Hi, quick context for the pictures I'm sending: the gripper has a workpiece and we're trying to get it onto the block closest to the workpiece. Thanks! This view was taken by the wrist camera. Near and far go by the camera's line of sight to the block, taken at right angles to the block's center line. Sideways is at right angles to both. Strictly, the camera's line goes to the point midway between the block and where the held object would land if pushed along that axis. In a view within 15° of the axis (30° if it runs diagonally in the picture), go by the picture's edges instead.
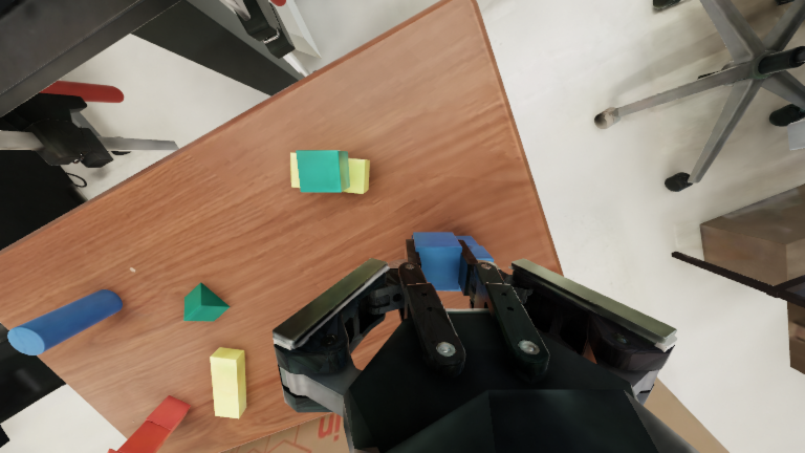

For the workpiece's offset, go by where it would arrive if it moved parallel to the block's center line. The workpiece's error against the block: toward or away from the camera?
Toward
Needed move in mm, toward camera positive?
-27 mm
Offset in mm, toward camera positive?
27 mm
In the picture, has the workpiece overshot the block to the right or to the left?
It has overshot to the left.
